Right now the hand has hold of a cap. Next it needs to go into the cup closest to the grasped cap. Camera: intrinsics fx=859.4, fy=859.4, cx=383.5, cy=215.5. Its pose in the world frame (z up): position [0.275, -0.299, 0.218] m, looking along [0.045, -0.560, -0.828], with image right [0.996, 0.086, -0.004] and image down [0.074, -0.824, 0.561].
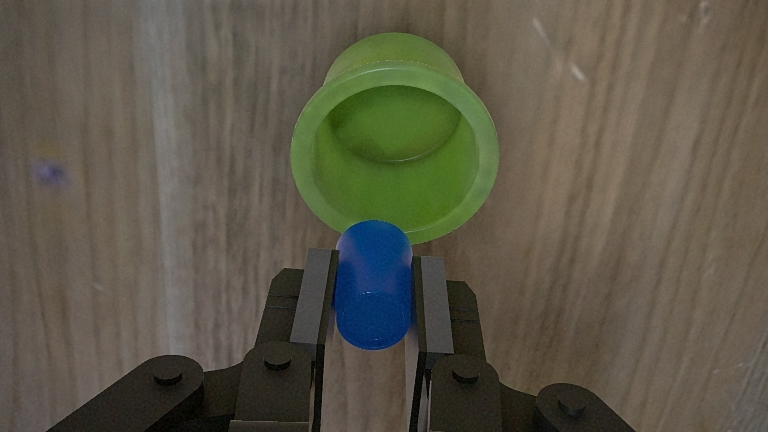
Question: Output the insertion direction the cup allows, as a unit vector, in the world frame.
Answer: [0.00, 0.00, -1.00]
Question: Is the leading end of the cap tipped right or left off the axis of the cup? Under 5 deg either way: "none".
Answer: none
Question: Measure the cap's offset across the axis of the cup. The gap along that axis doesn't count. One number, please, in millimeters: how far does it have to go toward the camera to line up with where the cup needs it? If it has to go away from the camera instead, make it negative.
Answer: +14.8 mm
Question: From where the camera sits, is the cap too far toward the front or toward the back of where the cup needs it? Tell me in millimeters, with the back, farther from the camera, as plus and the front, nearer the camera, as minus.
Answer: +14.8 mm
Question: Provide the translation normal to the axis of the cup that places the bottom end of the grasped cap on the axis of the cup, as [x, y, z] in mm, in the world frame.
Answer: [3.7, 15.2, 0.0]
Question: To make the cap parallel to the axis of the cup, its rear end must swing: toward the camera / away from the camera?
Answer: Away
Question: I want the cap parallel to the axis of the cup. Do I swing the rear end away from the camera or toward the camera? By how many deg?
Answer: Away, 5 deg
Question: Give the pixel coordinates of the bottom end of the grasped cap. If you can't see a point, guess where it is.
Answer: (373, 252)
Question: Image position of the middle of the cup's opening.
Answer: (394, 162)
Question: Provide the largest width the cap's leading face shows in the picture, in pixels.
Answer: 77 px
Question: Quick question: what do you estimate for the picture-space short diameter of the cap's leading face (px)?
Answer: 65 px
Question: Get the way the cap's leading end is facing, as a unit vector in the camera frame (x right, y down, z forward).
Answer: [0.00, -0.49, 0.87]
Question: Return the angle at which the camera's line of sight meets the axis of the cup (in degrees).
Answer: 31 deg
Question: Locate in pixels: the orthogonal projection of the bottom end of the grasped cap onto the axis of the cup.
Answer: (395, 201)
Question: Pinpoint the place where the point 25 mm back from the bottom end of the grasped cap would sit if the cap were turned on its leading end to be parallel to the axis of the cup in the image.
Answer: (372, 321)
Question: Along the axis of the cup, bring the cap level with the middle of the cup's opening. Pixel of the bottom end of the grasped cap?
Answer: (374, 212)
